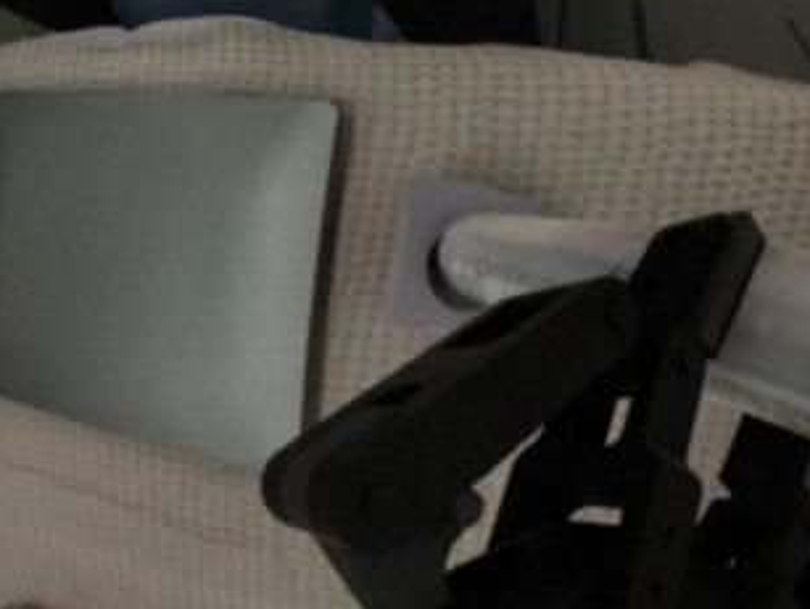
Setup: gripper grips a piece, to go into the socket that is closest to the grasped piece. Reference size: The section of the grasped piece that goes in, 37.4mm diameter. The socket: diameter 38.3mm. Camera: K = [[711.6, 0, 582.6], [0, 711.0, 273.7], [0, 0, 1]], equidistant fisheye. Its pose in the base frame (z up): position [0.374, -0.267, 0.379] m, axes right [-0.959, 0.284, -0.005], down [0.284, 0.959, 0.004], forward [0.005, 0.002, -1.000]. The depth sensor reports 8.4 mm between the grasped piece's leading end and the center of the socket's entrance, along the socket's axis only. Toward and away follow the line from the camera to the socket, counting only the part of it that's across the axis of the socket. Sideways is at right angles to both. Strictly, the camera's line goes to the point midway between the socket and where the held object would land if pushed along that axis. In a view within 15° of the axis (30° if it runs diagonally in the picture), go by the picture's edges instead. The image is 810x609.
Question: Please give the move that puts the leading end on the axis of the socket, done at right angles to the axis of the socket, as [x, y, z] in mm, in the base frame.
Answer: [3.1, 5.5, 1.8]
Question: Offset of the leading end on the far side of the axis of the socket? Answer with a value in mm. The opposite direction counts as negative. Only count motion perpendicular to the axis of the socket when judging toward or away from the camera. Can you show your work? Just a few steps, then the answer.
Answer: Leading end at [476, 253], socket at [466, 270]
Gap along the axis ≈ 8.4 mm
Pushed straight in, it lands at [470, 256]
Its miss has a component of 9.0 px away from the camera
Scale that way ≈ 2.02 px/mm
Offset = 9.0 / 2.02 = 4.5 mm
Answer: 4.5
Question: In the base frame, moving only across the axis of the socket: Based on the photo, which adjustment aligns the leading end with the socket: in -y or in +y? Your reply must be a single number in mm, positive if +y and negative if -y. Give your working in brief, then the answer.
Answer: Move down in the image ≈ 4.9 mm, along [-0.13, 0.99, -0.08]
Move away from the camera ≈ -4.4 mm, along [-0.85, -0.16, -0.50]
y: 4.9 × 0.99 + -4.4 × -0.16 = 5.6 mm
Answer: 5.6
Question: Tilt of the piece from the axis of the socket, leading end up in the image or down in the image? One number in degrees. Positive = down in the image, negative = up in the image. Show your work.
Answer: Leading end at [476, 253]
50 mm back along its center line: [522, 265]
If it were straight, that would be at [521, 232]
The difference has a component of 30.8 px down in the image
At about 2.59 px/mm, that's 30.8 / 2.59 = 11.9 mm
Its tail end leans asin(11.9 / 50) = 14° that way, so its leading end points up in the image
Answer: -14
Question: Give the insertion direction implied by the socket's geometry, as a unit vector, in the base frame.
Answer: [0.50, 0.00, -0.86]
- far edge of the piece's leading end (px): [512, 238]
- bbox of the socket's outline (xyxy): [426, 229, 505, 311]
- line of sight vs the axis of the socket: 21°
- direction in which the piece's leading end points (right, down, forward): [-0.49, -0.12, 0.87]
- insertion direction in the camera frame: [-0.48, 0.14, 0.87]
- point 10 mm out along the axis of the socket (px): [474, 266]
